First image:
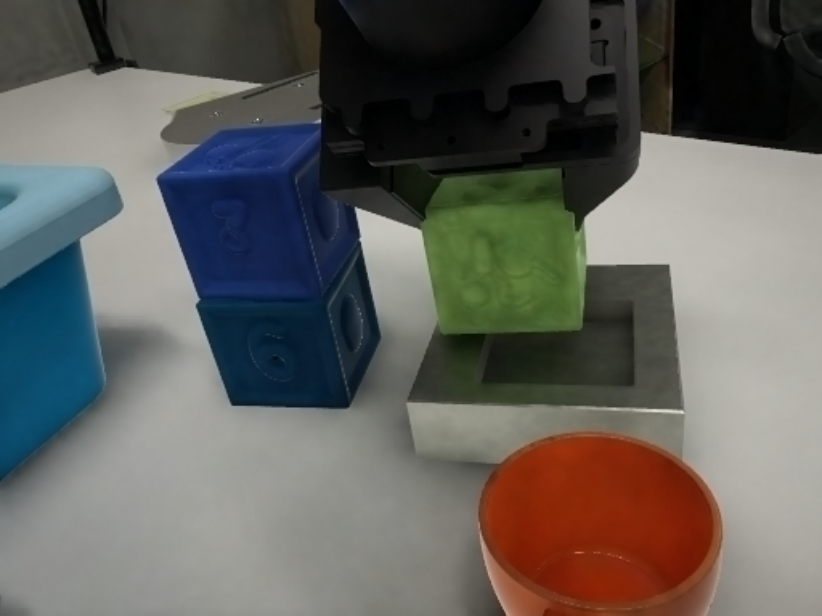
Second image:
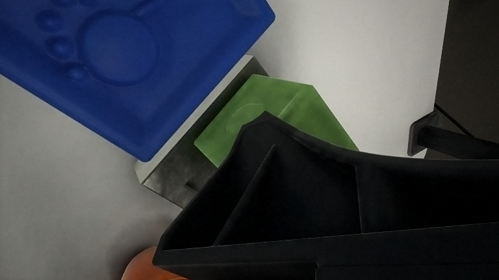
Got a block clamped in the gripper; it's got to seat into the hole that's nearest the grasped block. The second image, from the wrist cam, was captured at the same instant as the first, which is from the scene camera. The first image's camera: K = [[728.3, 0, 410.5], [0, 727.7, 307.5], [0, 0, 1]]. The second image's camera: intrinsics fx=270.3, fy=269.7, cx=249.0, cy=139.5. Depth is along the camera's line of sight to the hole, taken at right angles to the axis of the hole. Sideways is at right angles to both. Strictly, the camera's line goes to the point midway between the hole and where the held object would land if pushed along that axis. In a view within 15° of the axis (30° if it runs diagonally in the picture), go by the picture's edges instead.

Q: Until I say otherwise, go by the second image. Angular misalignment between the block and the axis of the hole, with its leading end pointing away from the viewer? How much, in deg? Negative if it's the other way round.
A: 2
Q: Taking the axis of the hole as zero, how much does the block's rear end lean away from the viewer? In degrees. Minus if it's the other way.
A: -2
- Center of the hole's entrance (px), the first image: (557, 339)
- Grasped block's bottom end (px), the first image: (517, 297)
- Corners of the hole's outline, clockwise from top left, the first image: (495, 300), (633, 300), (634, 387), (472, 382)
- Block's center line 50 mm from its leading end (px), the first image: (503, 183)
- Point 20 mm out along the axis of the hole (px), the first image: (554, 293)
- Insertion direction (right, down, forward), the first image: [0.15, 0.85, 0.51]
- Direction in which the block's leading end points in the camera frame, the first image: [0.18, 0.85, 0.50]
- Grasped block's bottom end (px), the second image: (251, 133)
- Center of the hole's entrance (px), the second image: (240, 173)
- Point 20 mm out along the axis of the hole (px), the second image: (255, 187)
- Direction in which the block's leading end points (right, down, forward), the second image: [-0.48, -0.30, 0.83]
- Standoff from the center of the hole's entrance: 4.2 mm
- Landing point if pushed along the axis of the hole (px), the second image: (247, 131)
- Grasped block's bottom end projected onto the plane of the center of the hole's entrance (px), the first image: (518, 305)
